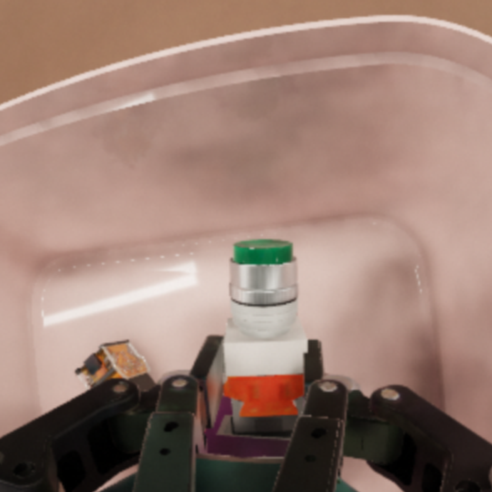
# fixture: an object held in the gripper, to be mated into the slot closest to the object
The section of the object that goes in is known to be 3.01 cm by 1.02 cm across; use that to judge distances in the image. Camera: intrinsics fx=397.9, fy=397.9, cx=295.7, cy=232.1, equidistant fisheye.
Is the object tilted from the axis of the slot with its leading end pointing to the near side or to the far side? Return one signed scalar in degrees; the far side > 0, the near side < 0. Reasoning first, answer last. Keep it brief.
If it were straight, the object would be seen about 56° from end-on
It's seen about 55° from end-on
Its back end leans 56 - 55 = 1° to the near side, so its leading end points to the far side
Answer: 1
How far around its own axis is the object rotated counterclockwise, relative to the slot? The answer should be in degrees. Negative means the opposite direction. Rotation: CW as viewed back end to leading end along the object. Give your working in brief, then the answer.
Across its leading end, its midline runs from (234, 426) to (301, 423)
Matched to the slot, that would run from (235, 423) to (302, 426)
So it's rolled about 10° counterclockwise
Answer: 10
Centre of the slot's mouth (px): (264, 427)
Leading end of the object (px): (268, 425)
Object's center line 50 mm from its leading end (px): (264, 322)
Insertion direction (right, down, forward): [0.00, 0.99, 0.10]
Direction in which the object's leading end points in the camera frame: [0.00, 0.99, 0.13]
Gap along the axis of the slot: 1.1 mm
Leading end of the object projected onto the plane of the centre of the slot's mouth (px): (268, 427)
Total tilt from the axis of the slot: 1°
